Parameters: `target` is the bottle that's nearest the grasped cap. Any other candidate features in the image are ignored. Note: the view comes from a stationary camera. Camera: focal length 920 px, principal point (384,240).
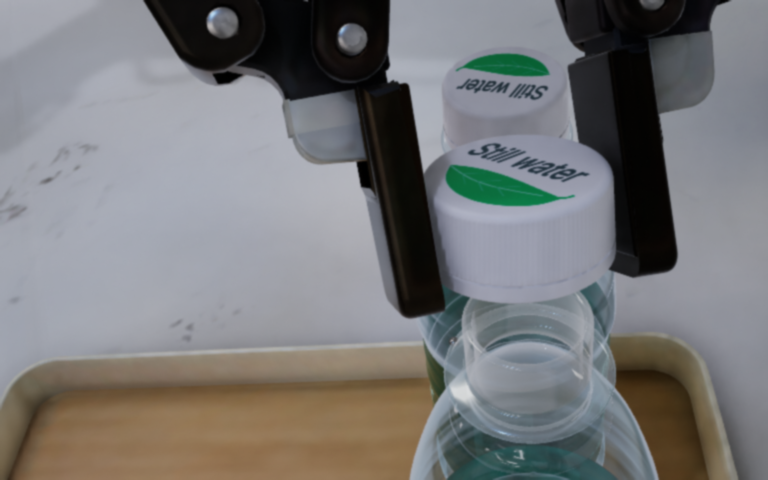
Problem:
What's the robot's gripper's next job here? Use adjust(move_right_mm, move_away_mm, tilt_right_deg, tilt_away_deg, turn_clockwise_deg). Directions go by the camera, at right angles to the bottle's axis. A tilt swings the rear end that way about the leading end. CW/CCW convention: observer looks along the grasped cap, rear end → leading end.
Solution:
adjust(1.1, 3.7, 1, -14, 0)
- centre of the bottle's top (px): (527,318)
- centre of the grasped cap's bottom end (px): (518,250)
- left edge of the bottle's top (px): (460,319)
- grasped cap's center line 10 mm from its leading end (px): (516,200)
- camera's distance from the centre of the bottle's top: 18.1 cm
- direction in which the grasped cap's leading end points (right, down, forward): [0.11, 0.86, 0.50]
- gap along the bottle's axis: 22.3 mm
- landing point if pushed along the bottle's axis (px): (521,333)
